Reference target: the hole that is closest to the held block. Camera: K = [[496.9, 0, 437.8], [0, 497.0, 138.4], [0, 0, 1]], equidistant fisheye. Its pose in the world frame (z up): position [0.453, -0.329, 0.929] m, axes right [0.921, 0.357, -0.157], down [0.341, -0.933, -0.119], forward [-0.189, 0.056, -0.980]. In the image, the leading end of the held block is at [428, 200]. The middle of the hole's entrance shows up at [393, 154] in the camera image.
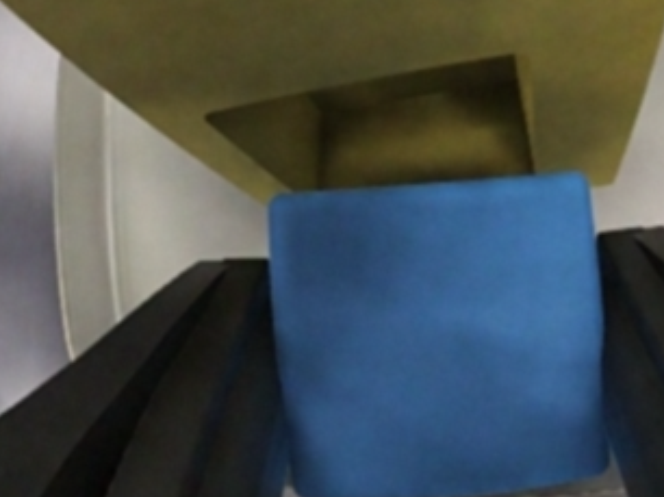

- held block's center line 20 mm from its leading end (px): [439, 338]
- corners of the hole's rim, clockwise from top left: [198, 115], [529, 50], [536, 181], [319, 212]
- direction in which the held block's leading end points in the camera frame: [-0.08, -0.97, 0.24]
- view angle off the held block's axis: 83 deg
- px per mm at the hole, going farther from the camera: 2.9
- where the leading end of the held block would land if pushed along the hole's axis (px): [424, 153]

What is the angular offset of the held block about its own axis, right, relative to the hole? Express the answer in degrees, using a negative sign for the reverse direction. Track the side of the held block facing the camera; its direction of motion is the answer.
11

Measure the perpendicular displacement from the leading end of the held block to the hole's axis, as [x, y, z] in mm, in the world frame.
[-4.1, -1.9, 1.1]

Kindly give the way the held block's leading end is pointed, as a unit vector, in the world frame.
[-0.45, 0.89, -0.11]

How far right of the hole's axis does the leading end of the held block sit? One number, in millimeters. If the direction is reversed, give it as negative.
4.6

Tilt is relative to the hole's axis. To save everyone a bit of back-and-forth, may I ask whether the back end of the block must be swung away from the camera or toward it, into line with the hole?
Toward

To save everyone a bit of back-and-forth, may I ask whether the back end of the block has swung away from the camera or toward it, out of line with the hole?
Away

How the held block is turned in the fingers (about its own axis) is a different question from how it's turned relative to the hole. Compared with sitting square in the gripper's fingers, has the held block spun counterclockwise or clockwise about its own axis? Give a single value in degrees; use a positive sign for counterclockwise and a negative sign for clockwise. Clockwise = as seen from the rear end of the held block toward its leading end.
-1

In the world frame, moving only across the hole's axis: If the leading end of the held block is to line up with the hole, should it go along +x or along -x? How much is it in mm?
4.1 mm -x
